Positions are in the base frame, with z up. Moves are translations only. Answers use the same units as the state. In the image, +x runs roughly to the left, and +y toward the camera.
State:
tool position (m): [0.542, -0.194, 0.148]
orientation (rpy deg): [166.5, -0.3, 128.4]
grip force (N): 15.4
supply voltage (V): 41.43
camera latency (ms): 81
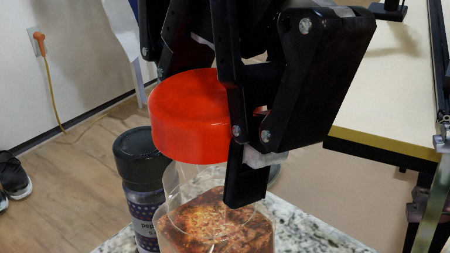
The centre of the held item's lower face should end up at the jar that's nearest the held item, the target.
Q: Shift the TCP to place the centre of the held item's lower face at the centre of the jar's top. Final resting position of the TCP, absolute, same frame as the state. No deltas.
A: [0.545, -0.197, 0.116]

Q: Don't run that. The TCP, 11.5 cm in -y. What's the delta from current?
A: [0.000, -0.115, 0.000]
